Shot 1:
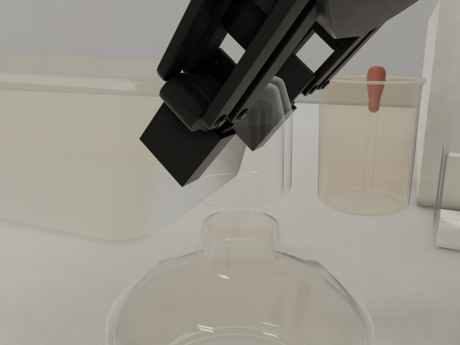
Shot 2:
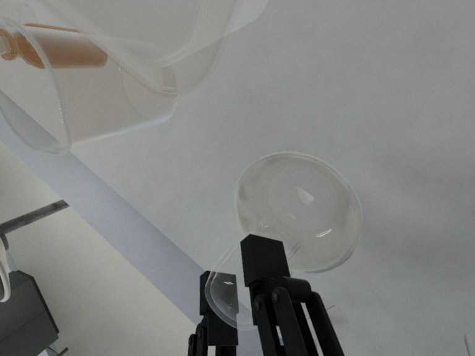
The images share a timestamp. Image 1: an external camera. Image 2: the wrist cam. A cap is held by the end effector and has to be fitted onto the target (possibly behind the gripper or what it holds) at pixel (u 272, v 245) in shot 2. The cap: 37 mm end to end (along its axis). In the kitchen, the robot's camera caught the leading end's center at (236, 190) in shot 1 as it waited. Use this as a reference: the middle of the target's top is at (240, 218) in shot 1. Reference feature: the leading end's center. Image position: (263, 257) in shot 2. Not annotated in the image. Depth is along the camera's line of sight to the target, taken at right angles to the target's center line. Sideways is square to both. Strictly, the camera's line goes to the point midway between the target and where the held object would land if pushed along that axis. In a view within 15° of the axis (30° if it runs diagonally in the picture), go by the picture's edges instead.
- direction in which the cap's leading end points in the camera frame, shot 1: [0.02, 0.96, 0.27]
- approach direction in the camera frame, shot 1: [0.00, 0.96, 0.26]
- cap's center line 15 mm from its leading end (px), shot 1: (235, 143)

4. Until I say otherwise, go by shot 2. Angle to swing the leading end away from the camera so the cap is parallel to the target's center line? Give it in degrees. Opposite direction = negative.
1
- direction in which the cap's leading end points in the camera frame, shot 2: [0.49, -0.34, 0.80]
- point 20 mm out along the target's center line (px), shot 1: (241, 158)
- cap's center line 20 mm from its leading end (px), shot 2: (246, 282)

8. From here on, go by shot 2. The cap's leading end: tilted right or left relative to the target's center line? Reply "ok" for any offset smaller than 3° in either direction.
ok

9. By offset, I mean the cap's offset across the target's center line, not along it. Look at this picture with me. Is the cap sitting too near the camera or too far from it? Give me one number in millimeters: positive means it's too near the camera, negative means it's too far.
-2.1 mm

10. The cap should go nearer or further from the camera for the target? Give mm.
Nearer, 2.1 mm.
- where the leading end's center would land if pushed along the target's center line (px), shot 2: (269, 246)
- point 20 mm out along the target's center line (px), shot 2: (258, 267)
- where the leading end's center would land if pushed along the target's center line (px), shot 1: (236, 220)

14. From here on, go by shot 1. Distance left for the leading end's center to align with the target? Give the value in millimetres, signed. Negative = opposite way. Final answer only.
-1.4

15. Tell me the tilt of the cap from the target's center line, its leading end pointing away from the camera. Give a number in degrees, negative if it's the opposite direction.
1
